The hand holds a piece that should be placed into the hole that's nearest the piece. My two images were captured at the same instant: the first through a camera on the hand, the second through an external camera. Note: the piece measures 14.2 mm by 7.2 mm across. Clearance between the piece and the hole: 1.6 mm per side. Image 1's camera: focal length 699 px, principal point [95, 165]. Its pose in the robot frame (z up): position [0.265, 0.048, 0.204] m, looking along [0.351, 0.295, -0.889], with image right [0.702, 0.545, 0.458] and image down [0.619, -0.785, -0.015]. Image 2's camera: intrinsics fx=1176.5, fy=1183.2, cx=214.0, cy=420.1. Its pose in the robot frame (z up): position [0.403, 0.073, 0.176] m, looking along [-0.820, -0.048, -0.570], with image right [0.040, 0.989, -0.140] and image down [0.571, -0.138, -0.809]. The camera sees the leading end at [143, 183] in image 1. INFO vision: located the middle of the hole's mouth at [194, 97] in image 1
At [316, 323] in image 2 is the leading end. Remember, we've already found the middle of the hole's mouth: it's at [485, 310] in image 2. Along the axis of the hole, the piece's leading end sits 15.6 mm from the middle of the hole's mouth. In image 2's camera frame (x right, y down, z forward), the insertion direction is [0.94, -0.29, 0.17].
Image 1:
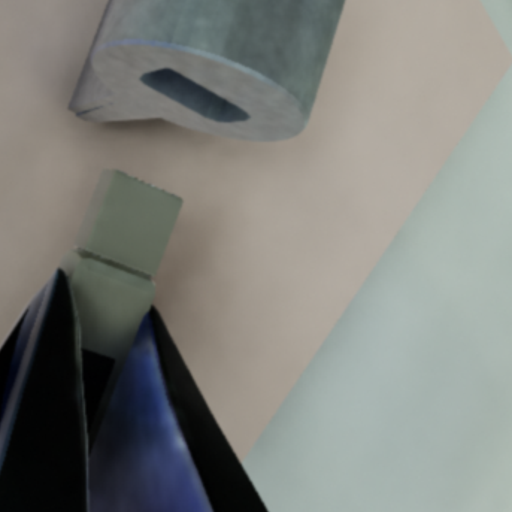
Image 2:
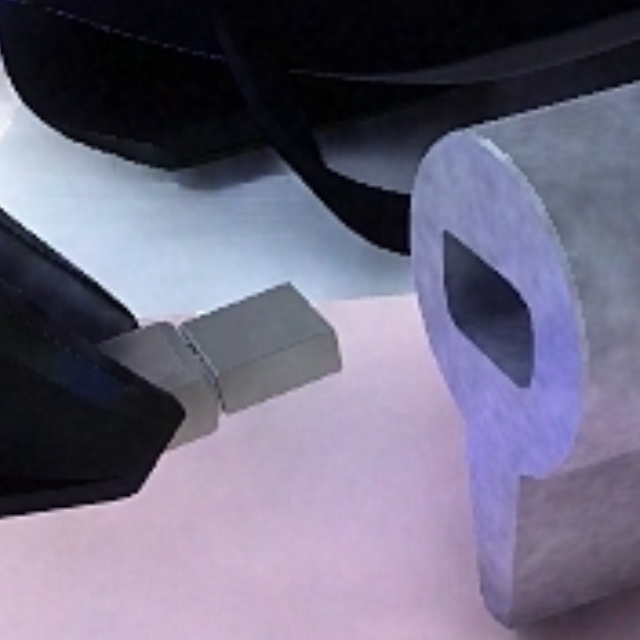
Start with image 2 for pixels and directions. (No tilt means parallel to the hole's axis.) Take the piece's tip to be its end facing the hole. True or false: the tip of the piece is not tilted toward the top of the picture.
False
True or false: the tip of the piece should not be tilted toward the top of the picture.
True
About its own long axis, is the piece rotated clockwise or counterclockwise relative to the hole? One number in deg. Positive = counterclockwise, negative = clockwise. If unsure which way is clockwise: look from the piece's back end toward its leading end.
2
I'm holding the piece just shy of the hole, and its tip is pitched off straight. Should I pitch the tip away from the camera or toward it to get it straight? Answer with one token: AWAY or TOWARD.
AWAY
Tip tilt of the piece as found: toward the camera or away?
As found, the tip is tilted 2° toward the camera.
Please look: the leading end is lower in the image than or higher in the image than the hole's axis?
higher
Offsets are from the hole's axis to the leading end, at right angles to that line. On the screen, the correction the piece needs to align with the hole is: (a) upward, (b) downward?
(b) downward
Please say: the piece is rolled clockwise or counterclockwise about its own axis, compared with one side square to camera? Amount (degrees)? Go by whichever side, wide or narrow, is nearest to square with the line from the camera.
31 degrees clockwise
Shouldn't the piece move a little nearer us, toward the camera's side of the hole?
Yes
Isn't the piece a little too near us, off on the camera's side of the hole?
No
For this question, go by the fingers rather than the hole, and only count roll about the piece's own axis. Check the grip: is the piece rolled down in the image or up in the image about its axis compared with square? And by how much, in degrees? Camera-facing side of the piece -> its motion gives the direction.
1 degree down
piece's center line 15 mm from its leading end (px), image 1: [106, 282]
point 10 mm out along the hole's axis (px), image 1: [173, 158]
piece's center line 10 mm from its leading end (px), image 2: [220, 361]
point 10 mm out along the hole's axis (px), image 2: [389, 339]
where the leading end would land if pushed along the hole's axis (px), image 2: [464, 279]
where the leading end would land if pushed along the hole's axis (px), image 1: [178, 84]
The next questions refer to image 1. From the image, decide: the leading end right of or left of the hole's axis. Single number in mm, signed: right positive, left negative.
-3.0
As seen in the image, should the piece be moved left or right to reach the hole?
Right
